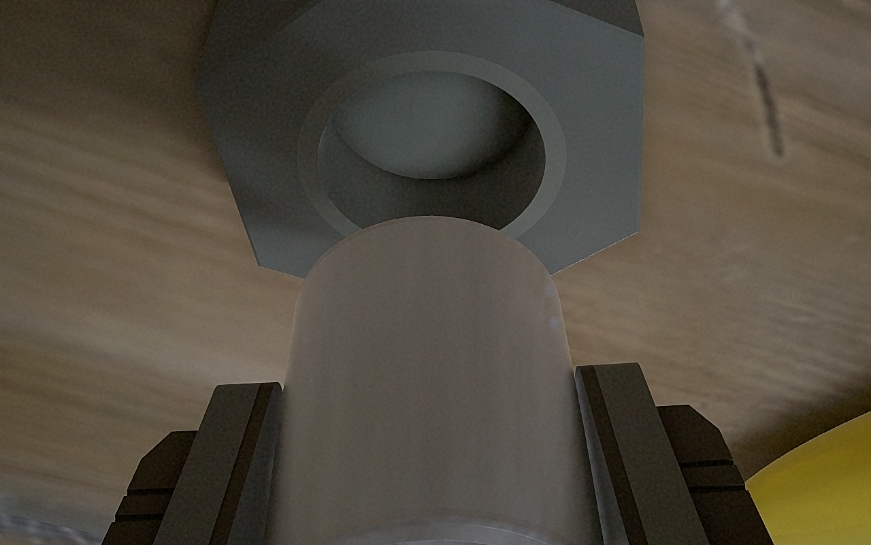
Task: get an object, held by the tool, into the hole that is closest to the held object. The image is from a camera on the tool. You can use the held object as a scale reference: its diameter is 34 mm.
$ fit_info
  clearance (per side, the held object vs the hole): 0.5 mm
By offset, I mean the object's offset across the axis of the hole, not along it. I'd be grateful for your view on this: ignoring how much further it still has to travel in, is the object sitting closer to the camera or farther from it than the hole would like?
closer
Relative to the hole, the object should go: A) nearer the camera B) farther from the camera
B
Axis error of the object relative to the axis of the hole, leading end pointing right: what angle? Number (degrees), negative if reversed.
-1
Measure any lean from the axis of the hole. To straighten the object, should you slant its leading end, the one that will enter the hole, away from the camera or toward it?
toward
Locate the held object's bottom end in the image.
(428,321)
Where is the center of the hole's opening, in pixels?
(431,165)
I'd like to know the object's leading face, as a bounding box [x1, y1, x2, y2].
[295, 213, 560, 413]
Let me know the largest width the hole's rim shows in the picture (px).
228 px
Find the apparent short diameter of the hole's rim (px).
176 px
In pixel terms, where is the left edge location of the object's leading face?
(295,322)
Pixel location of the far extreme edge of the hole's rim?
(431,247)
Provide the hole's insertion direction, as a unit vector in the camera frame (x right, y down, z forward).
[0.00, -0.72, 0.70]
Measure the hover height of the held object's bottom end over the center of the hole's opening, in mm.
34.8 mm
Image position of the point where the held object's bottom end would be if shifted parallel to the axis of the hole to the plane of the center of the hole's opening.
(429,149)
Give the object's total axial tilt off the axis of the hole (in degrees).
7 deg
